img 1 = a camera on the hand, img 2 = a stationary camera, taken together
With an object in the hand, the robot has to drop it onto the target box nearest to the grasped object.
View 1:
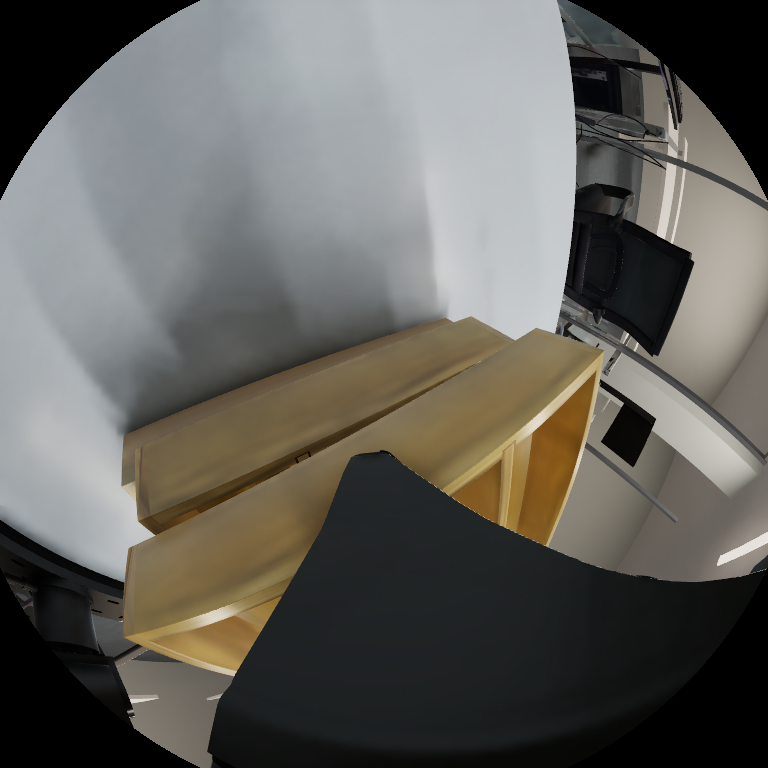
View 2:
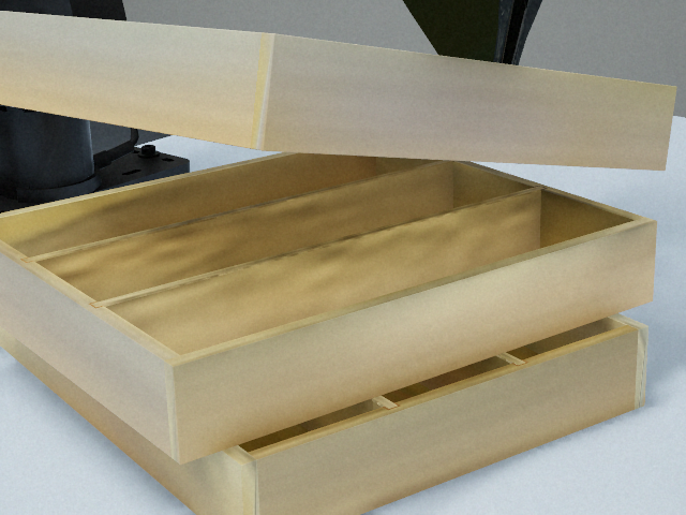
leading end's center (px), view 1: (414, 567)
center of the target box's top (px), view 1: (378, 531)
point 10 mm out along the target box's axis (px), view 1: (385, 541)
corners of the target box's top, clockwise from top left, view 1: (136, 521), (518, 340), (450, 521), (297, 616)
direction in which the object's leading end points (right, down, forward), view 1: [-0.48, -0.36, 0.80]
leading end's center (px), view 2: (318, 134)
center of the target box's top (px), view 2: (299, 221)
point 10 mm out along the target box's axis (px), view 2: (298, 201)
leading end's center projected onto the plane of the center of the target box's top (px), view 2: (321, 217)
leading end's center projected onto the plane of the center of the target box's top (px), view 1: (379, 524)

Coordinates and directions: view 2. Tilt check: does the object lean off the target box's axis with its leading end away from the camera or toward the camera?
toward

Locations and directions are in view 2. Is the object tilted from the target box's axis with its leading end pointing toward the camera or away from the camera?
toward

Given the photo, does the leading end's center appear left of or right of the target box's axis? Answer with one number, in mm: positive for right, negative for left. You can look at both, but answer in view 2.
10.3

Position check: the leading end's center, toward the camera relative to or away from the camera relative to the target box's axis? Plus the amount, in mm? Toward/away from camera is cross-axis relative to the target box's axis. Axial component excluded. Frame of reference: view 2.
away, 5.0 mm

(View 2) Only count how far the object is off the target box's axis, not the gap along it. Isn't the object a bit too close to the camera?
No

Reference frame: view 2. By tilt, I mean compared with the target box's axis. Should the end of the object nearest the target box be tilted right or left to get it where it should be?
right

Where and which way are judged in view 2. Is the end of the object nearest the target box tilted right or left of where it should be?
left

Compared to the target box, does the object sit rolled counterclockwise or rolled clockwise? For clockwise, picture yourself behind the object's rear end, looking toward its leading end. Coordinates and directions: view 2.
counterclockwise

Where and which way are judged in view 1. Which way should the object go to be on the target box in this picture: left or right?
left

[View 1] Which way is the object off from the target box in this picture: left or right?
right
